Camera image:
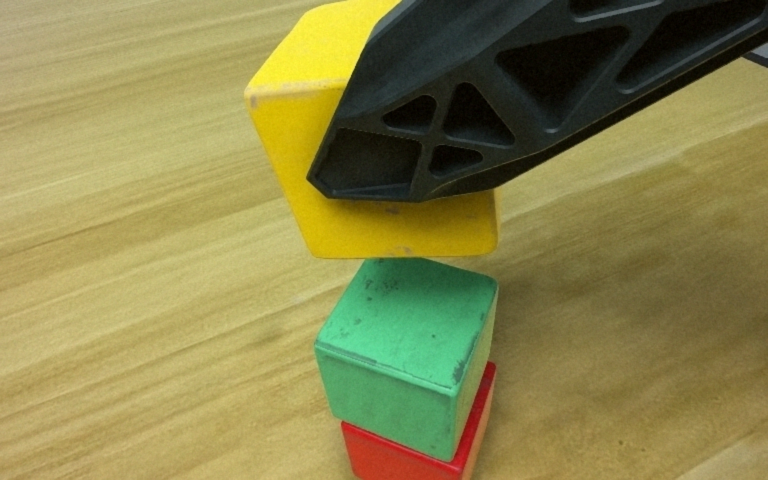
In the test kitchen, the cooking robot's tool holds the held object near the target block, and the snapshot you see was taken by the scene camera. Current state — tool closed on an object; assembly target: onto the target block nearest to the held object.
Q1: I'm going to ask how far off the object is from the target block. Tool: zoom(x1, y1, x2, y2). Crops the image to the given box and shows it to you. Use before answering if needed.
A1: zoom(190, 60, 610, 480)
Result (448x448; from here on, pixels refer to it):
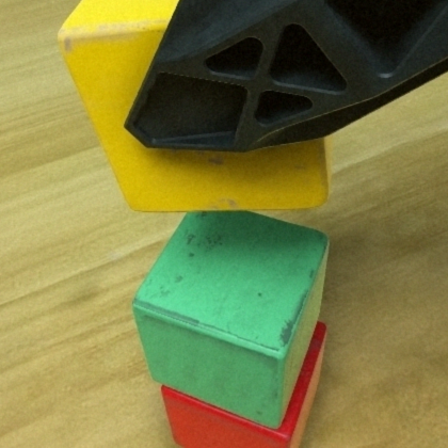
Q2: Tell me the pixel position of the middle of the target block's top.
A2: (233, 265)
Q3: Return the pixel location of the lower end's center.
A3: (239, 149)
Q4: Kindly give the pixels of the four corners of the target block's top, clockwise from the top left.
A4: (195, 194), (332, 230), (284, 359), (126, 302)
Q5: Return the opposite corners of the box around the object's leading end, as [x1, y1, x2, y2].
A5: [127, 91, 335, 216]
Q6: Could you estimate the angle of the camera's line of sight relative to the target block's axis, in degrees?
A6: 38
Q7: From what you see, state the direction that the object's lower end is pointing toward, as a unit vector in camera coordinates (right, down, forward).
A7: [0.21, 0.73, 0.65]
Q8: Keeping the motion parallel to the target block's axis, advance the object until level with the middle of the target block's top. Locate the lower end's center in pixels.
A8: (242, 251)
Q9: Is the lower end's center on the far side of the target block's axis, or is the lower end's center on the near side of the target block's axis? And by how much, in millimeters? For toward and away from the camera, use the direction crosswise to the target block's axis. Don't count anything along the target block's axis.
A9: 4.5 mm to the far side
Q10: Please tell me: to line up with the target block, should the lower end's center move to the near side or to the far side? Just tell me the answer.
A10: near side
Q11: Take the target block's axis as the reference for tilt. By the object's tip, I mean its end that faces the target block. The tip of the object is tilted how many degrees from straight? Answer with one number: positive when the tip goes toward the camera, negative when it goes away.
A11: +3°
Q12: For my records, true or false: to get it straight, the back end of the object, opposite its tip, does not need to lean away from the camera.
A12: True
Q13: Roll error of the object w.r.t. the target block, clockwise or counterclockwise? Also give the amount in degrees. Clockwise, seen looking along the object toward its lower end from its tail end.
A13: 13° counterclockwise
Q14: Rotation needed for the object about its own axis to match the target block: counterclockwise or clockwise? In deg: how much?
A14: 13° clockwise
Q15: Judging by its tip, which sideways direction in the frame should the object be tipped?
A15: Left
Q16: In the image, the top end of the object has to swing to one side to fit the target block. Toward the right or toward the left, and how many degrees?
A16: Toward the right, 8°
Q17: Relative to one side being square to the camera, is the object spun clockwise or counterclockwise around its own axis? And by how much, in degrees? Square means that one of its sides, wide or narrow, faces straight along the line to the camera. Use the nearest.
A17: 16° clockwise
